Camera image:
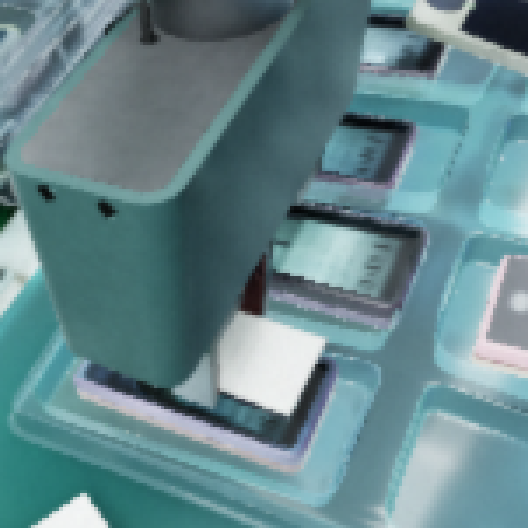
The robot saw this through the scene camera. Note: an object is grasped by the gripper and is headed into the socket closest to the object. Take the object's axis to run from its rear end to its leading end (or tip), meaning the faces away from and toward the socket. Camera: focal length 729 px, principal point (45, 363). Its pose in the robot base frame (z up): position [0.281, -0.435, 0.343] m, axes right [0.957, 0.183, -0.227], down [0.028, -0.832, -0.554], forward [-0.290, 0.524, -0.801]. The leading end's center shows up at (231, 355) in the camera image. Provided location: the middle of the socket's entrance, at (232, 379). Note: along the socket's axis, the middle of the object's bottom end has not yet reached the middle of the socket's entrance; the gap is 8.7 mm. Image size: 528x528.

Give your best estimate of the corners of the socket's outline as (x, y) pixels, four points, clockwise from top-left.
(180, 320), (330, 364), (294, 449), (139, 394)
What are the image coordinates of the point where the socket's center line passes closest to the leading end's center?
(232, 368)
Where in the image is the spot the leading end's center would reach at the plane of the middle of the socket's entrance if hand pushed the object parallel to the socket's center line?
(231, 366)
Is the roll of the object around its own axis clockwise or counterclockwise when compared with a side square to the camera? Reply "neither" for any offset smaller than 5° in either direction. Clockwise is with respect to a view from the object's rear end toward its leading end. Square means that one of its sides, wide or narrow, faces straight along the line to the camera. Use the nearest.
clockwise
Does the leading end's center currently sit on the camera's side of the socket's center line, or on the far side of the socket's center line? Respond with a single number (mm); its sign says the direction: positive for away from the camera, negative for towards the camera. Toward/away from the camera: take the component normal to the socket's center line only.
7.0
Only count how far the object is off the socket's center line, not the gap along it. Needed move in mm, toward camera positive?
7.0 mm
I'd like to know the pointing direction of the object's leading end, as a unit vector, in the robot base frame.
[-0.03, -0.03, -1.00]
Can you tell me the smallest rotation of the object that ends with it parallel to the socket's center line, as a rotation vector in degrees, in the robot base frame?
[2, -2, 0]
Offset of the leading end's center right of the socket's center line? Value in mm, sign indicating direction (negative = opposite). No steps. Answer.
-0.2
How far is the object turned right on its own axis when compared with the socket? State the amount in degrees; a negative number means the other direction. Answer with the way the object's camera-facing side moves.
-2
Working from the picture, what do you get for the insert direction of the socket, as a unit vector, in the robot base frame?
[0.00, 0.00, -1.00]
